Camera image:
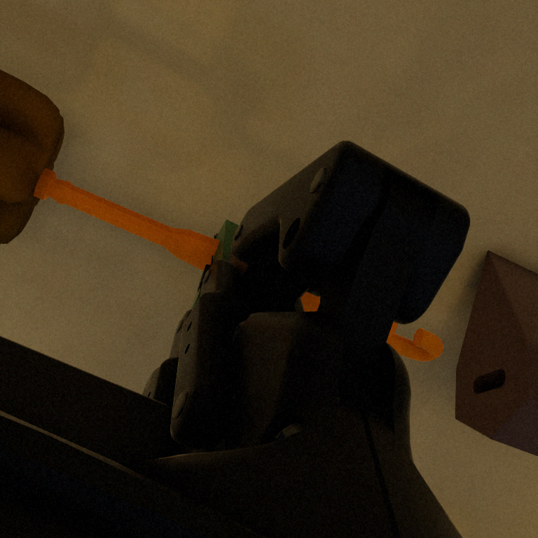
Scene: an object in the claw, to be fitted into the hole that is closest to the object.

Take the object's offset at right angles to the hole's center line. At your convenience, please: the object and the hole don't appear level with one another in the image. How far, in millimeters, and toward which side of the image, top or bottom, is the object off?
Toward the top, 2.6 mm
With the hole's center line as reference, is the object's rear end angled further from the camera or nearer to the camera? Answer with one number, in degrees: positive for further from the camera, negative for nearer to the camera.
-1
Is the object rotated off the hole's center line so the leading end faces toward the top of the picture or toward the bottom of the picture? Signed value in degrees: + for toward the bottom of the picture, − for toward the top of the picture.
+1
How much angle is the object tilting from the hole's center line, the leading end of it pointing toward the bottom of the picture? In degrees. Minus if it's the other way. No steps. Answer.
+1
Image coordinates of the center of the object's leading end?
(438, 353)
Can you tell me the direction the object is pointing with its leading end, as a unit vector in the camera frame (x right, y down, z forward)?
[0.88, 0.39, 0.27]
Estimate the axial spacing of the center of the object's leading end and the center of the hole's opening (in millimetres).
27.1
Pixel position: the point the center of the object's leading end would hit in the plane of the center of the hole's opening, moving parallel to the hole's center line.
(493, 376)
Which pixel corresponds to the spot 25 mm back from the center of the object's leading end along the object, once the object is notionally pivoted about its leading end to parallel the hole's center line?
(383, 331)
